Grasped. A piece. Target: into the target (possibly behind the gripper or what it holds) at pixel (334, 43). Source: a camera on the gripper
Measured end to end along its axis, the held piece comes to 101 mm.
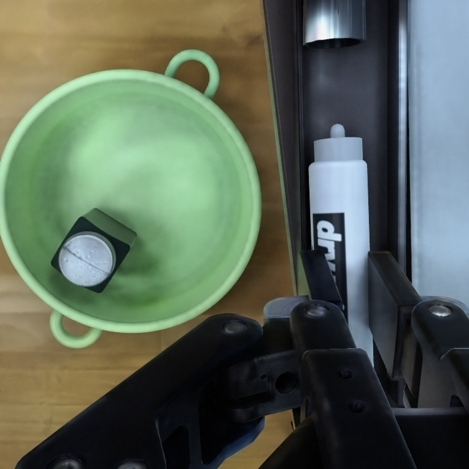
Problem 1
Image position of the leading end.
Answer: (337, 123)

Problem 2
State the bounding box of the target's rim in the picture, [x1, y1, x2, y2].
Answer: [307, 38, 361, 48]

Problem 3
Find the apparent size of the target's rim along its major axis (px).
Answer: 53 px

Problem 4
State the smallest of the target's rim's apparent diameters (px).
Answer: 9 px

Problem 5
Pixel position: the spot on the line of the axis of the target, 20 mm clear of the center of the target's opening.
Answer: (334, 111)

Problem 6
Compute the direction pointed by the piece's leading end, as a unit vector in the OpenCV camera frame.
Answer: [-0.04, -1.00, -0.05]

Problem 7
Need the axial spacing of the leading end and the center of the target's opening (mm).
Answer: 24 mm

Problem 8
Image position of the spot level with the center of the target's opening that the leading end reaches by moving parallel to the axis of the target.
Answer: (336, 42)

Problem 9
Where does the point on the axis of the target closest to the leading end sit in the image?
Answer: (334, 123)

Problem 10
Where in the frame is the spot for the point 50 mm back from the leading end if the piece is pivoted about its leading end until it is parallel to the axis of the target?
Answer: (338, 283)

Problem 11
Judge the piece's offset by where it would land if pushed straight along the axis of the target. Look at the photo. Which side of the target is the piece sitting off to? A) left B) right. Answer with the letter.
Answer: B

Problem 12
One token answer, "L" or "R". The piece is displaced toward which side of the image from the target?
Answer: R

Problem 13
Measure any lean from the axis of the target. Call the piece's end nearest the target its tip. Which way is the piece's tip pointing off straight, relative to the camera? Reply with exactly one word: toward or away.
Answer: away

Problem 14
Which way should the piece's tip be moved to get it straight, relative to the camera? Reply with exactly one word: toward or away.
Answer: toward

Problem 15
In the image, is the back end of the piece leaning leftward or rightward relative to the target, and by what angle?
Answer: Rightward, 2°

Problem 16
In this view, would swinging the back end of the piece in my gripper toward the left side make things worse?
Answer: No
